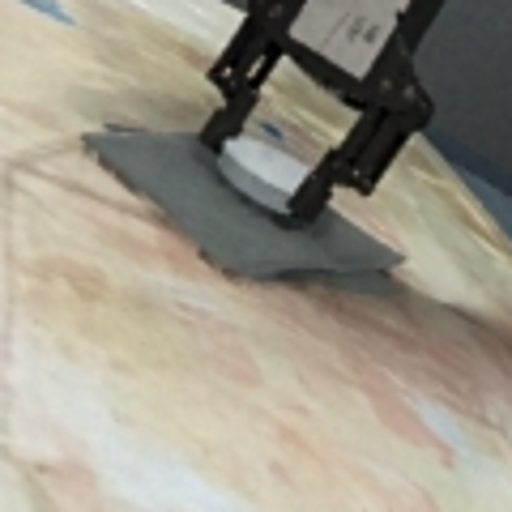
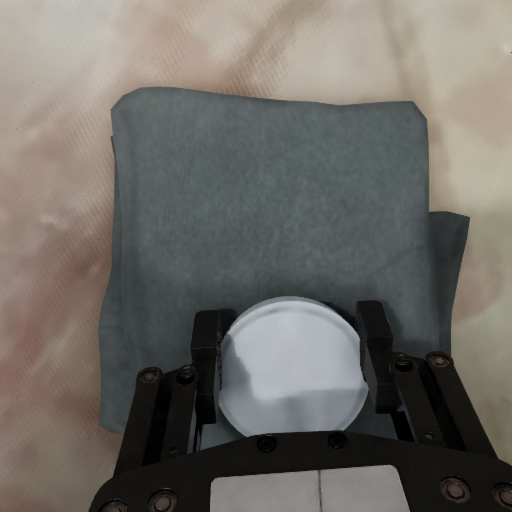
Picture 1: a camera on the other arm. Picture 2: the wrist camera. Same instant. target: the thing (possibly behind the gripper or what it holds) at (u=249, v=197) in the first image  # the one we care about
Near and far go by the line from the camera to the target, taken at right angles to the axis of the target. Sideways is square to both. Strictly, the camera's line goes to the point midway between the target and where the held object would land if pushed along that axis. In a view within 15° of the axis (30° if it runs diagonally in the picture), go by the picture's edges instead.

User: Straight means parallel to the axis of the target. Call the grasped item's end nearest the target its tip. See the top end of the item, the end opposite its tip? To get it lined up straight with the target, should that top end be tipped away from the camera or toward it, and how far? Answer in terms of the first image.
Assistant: Away from the camera, 3.0 degrees.

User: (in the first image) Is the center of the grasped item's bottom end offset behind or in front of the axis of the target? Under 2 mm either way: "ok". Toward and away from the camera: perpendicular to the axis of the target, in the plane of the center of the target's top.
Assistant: Behind
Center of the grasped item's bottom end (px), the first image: (268, 186)
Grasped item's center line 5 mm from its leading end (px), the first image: (272, 176)
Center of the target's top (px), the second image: (278, 314)
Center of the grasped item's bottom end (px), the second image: (289, 365)
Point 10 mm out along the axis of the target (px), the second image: (280, 325)
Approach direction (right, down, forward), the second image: [0.00, -0.23, 0.97]
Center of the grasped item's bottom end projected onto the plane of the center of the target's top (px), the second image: (288, 360)
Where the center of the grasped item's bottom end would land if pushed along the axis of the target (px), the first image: (264, 194)
